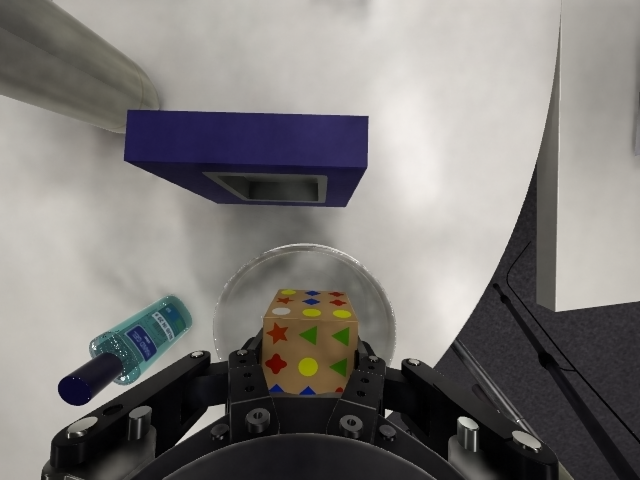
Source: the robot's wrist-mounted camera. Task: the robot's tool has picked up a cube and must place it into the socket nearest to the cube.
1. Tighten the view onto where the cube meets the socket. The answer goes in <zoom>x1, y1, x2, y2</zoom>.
<zoom>110, 120, 470, 480</zoom>
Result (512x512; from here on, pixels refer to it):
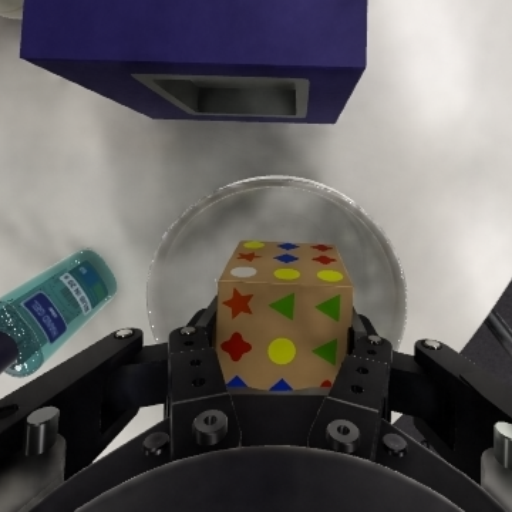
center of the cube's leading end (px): [286, 257]
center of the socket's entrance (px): [236, 100]
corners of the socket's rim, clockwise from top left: [148, 78], [295, 82], [297, 115], [196, 112]
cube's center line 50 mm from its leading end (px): [283, 358]
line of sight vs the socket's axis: 76 degrees
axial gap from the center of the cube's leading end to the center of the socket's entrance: 74 mm
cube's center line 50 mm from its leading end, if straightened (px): [283, 366]

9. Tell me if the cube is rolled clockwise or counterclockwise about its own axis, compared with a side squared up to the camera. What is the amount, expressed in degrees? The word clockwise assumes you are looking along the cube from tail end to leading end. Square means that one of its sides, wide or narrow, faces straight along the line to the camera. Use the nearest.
0 degrees

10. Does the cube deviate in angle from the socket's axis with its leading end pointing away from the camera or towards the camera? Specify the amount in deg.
towards, 8 degrees

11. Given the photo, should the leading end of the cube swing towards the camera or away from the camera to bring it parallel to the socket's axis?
away

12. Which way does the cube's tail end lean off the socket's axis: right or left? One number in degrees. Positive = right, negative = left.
0

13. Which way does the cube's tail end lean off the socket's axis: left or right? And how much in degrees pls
0 degrees

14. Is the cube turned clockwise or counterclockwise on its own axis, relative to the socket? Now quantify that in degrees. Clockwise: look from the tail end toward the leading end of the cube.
clockwise, 2 degrees
